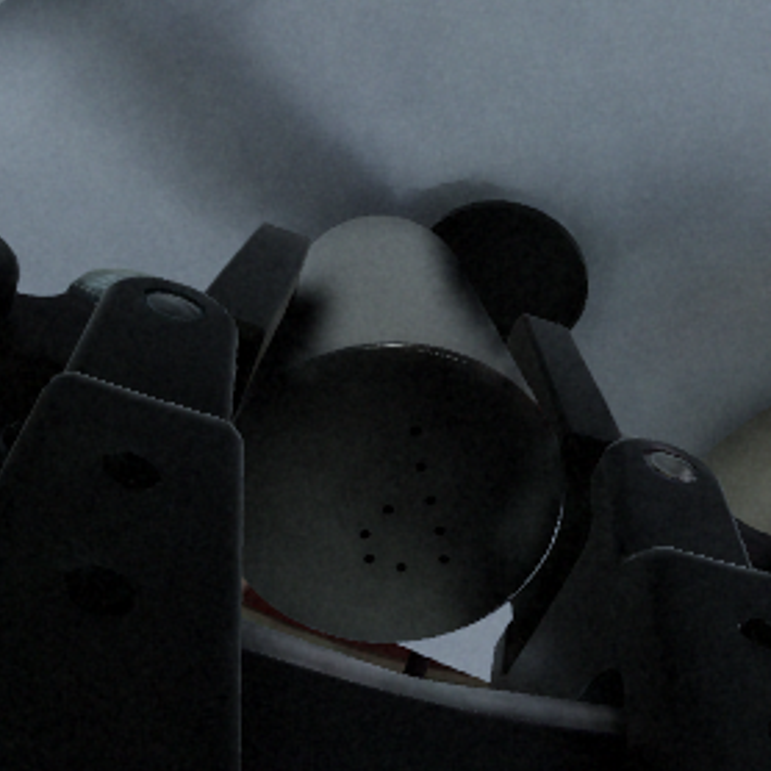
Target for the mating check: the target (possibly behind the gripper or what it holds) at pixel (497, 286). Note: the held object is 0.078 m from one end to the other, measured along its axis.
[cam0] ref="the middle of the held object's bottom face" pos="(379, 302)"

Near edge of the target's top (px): (527, 212)
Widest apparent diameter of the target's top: 180 px
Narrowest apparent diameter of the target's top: 148 px
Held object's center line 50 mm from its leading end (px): (384, 401)
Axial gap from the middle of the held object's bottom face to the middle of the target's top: 8.8 mm
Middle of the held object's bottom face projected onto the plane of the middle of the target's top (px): (392, 276)
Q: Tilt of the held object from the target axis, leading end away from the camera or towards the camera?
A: Away
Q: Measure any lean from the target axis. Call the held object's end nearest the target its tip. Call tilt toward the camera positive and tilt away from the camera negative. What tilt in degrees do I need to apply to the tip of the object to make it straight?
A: +25°
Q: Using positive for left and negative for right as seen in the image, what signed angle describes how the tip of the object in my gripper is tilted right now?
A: 9°
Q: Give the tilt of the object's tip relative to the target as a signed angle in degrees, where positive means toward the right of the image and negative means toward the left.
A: -9°
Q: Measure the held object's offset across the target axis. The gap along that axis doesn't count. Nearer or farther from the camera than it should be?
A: farther
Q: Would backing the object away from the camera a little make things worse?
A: Yes
